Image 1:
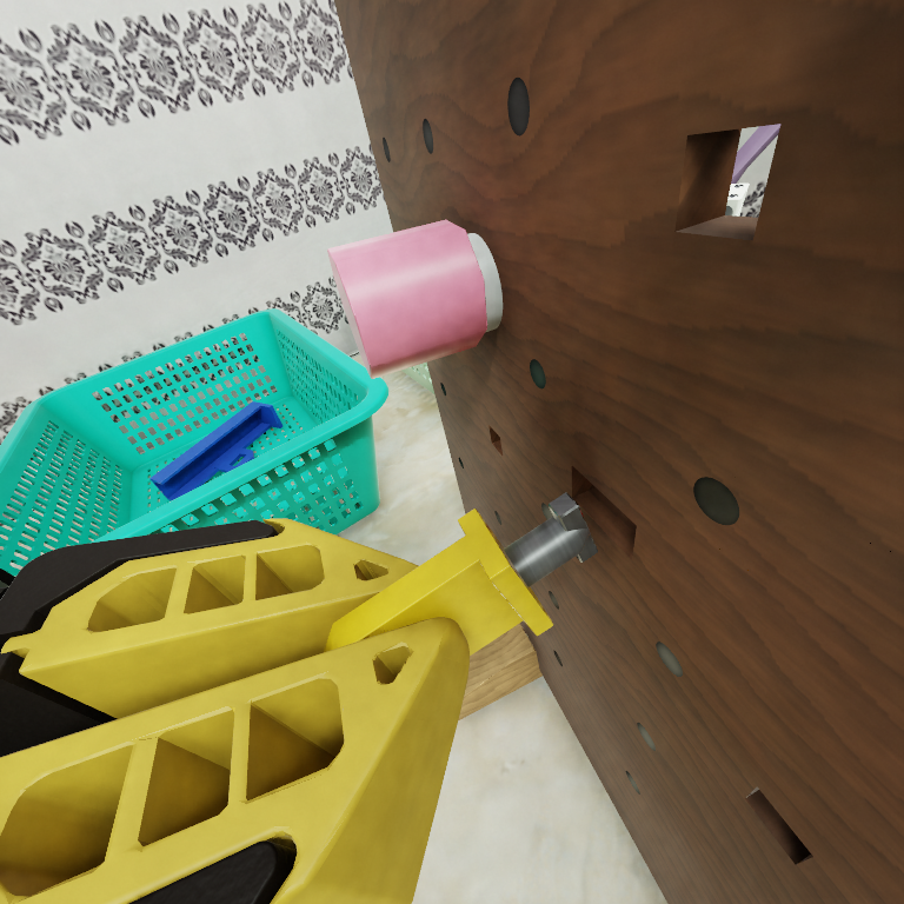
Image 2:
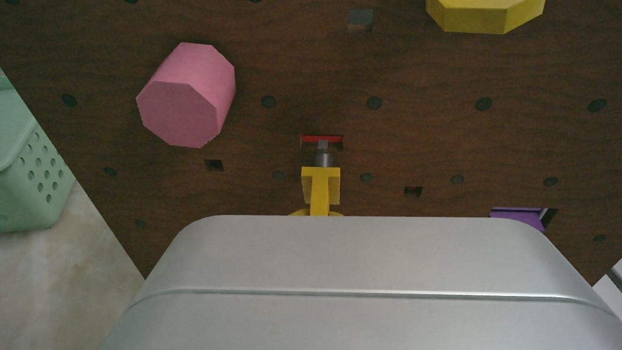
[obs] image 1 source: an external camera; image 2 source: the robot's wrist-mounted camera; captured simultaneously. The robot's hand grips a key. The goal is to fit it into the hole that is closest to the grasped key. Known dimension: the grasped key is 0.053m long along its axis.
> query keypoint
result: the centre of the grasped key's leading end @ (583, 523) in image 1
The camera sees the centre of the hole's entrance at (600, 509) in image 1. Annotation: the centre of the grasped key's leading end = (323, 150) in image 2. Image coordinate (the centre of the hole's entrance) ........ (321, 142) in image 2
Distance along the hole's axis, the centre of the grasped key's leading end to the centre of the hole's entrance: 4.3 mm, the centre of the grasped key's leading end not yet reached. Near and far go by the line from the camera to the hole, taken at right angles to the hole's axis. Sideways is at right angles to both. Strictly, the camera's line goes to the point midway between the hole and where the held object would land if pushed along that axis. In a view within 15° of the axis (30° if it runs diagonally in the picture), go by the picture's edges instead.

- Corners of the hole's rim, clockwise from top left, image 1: (571, 465), (637, 526), (633, 560), (572, 496)
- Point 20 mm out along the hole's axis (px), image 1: (504, 553)
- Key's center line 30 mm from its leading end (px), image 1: (446, 613)
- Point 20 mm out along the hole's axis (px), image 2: (319, 177)
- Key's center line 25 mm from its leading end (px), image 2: (320, 206)
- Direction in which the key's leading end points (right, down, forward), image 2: [0.06, -0.87, 0.48]
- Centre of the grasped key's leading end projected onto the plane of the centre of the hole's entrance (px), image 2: (323, 143)
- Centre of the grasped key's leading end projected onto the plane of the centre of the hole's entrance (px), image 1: (603, 513)
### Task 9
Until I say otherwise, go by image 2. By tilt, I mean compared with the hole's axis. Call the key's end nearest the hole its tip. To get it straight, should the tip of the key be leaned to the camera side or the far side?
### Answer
Lean it 15.5° to the far side.
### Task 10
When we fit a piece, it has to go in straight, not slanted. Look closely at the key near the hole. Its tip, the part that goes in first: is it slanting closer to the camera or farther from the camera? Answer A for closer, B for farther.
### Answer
A
